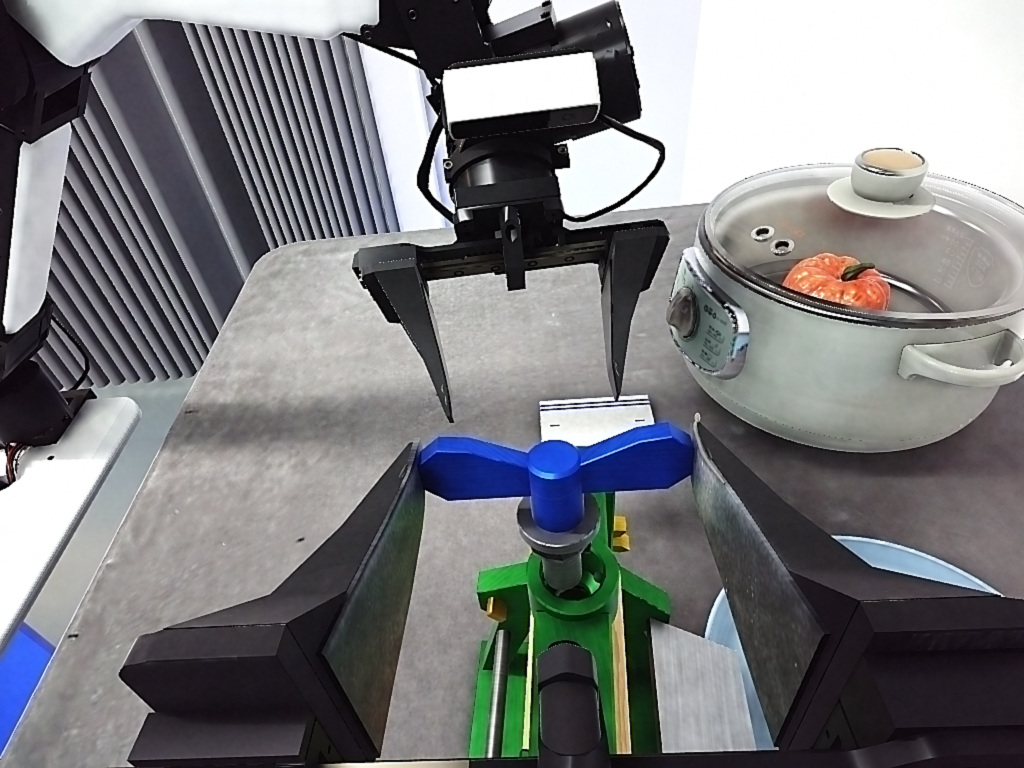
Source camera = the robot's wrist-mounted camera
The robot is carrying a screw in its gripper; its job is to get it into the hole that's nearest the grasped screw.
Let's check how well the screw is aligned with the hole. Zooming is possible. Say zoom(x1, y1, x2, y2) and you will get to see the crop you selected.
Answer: zoom(460, 470, 650, 660)
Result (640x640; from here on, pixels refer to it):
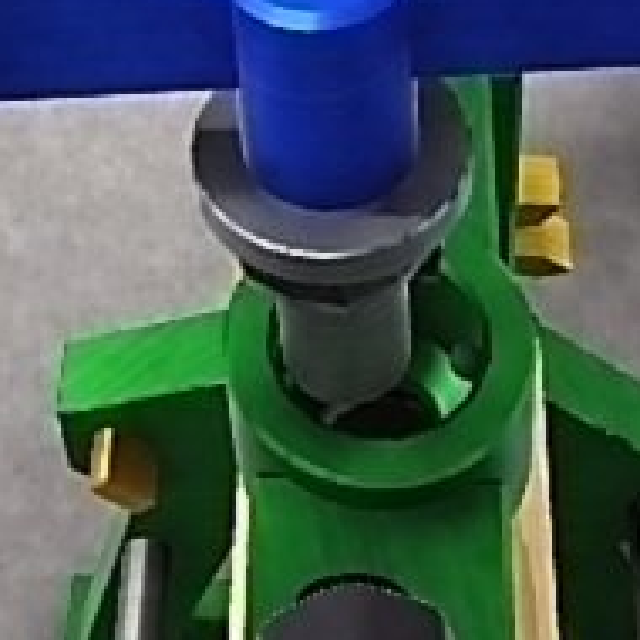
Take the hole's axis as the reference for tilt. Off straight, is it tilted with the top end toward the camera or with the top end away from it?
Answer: Top away
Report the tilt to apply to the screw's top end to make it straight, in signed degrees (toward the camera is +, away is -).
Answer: +5°
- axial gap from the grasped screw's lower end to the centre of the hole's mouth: 1 mm
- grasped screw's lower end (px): (346, 358)
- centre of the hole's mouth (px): (377, 336)
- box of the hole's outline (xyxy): [273, 247, 483, 434]
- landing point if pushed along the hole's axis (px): (347, 366)
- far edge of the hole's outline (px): (373, 245)
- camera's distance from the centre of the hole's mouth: 20.4 cm
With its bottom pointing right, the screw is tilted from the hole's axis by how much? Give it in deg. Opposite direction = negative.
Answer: +1
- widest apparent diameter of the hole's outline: 211 px
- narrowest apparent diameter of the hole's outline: 186 px
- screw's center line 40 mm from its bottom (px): (324, 62)
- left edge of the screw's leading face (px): (283, 360)
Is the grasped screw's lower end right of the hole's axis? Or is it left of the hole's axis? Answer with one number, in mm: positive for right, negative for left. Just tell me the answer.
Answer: -3
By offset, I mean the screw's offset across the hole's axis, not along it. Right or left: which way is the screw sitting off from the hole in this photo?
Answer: left
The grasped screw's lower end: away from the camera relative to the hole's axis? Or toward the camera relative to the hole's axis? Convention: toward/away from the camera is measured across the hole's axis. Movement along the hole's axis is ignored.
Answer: toward
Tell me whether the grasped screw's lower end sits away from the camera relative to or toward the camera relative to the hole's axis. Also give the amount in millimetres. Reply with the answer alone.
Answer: toward, 3 mm
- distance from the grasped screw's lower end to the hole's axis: 4 mm
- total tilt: 5 degrees
